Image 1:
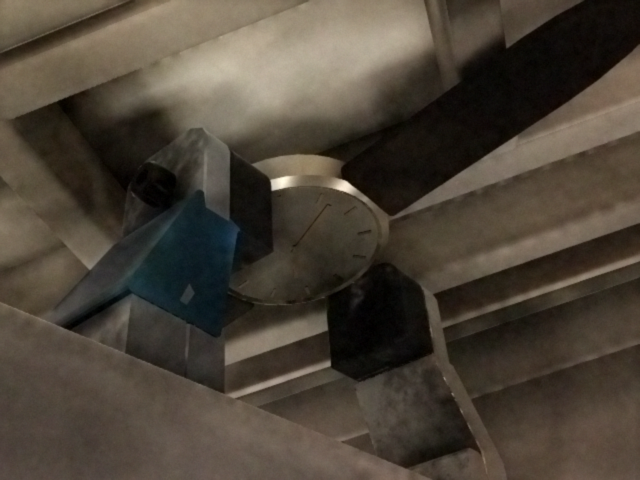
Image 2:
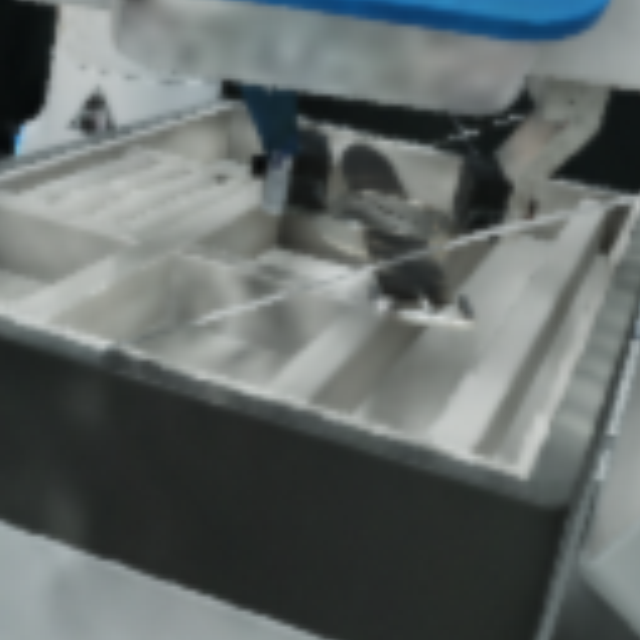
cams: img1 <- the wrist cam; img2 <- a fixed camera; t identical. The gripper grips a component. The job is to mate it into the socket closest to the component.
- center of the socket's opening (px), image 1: [268, 142]
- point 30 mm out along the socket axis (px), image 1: [298, 276]
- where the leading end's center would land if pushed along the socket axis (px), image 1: [286, 207]
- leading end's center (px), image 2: [382, 242]

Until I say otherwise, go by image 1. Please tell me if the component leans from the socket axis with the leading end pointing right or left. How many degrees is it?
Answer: 2° right

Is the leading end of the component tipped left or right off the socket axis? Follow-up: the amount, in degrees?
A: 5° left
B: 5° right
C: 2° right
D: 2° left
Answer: C
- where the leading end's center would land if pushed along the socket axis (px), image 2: [380, 253]
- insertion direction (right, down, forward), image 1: [-0.19, -0.73, 0.65]
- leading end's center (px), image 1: [289, 218]
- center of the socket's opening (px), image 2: [321, 234]
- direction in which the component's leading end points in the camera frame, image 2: [-0.16, 0.95, 0.27]

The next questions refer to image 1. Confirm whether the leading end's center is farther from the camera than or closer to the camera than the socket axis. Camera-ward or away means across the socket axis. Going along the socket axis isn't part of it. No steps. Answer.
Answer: farther

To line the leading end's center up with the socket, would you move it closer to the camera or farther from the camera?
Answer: closer
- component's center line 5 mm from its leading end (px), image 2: [386, 223]
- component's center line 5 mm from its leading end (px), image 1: [292, 238]
